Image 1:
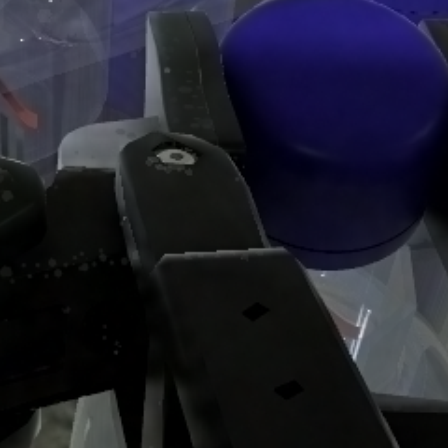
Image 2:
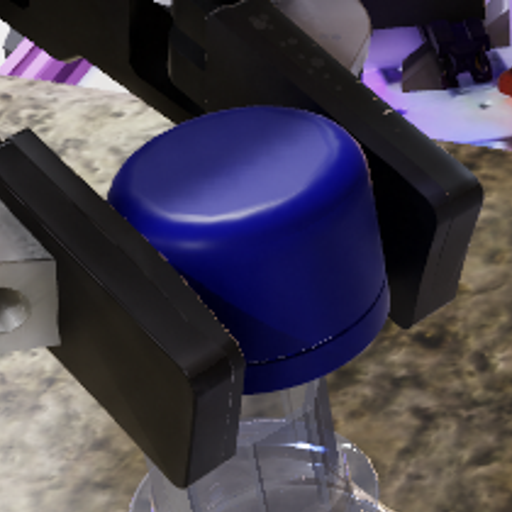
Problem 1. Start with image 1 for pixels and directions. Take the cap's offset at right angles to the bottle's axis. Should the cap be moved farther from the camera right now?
No

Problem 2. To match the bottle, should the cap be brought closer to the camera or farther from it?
Closer

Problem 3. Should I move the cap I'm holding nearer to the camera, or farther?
I should move it nearer.

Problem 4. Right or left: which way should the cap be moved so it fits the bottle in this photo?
right

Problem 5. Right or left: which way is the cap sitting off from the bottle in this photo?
left

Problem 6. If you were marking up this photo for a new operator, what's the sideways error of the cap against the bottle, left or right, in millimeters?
Left, 4.8 mm
